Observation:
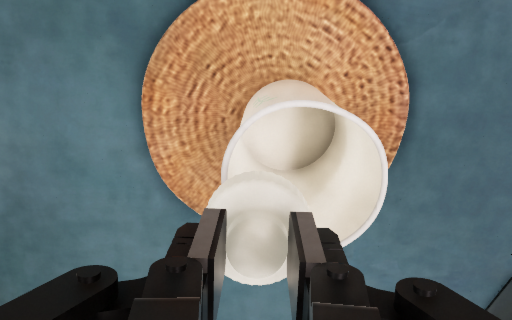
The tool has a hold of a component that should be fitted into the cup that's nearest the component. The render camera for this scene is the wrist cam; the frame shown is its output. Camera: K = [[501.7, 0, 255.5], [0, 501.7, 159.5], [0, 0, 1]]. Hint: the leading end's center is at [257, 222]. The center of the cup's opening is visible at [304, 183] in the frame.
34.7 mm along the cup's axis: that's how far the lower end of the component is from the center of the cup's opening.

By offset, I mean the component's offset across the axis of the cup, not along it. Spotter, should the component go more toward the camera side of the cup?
No

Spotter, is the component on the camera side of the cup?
Yes

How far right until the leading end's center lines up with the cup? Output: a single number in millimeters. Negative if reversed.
21.2

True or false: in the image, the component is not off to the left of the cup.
False

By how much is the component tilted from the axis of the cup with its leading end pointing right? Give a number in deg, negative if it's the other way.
1

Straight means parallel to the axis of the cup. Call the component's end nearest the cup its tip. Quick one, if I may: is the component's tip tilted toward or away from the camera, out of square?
Away

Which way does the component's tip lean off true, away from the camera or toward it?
Away
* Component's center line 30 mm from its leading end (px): [256, 252]
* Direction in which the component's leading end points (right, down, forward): [0.01, -0.18, 0.98]
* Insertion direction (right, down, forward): [-0.04, -0.37, 0.93]
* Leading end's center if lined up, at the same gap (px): [317, 222]
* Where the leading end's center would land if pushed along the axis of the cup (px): [253, 183]
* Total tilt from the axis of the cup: 12°
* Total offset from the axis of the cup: 21.8 mm
